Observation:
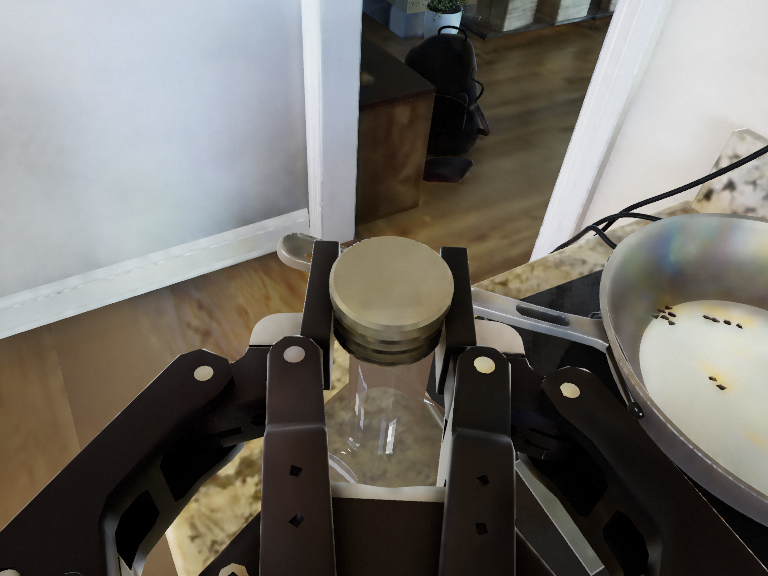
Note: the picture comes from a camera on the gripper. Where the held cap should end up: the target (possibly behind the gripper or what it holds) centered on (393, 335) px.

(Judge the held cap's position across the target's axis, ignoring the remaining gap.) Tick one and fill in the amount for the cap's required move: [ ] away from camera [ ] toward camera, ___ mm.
Away from camera, 4 mm
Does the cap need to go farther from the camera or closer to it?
Farther from the camera, by 4 mm.
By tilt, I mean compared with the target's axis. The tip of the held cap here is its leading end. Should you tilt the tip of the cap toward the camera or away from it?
toward
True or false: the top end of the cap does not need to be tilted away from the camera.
False
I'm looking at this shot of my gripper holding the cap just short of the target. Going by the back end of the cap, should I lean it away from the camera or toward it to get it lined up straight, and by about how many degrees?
Away from the camera, 5°
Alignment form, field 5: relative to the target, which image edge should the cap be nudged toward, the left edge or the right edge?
Right edge
